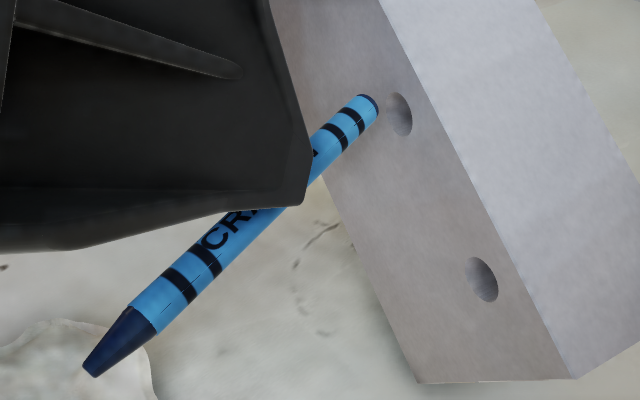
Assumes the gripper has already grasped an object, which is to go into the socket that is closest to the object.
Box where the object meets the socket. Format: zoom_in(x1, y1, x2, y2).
zoom_in(280, 0, 490, 210)
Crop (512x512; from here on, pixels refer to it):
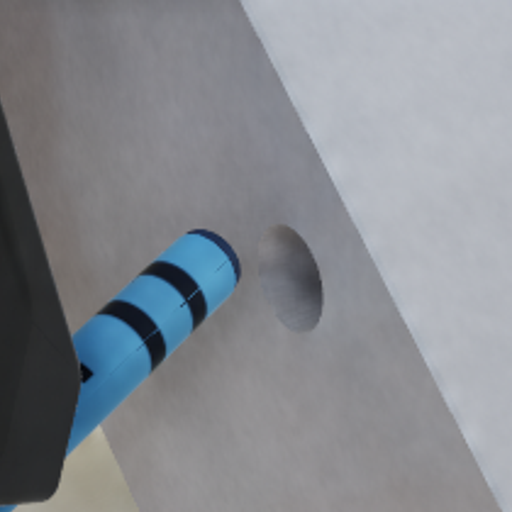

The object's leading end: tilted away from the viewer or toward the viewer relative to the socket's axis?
away

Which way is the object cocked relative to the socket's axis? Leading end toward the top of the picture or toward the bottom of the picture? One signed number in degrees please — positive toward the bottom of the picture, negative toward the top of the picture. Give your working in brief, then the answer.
Leading end at [212, 258]
20 mm back along its center line: [95, 370]
If it were straight, that would be at [38, 313]
The difference has a component of 71.0 px toward the bottom of the picture
At about 10.47 px/mm, that's 71.0 / 10.47 = 6.8 mm
Its rear end leans asin(6.8 / 20) = 20° that way, so its leading end points toward the top of the picture
Answer: -20

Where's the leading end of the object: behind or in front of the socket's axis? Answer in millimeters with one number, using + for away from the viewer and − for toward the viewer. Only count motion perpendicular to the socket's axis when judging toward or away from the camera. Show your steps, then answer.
Leading end at [212, 258], socket at [289, 279]
Gap along the axis ≈ 6.2 mm
Pushed straight in, it lands at [263, 242]
Its miss has a component of 14.2 px away from the viewer
Scale that way ≈ 5.04 px/mm
Offset = 14.2 / 5.04 = 2.8 mm
Answer: +2.8

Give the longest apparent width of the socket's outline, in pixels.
114

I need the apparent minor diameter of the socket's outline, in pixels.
59

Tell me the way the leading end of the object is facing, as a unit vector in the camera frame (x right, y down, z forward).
[0.60, -0.61, 0.51]

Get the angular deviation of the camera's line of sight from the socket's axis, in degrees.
59

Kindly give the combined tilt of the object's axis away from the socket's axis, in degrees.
25
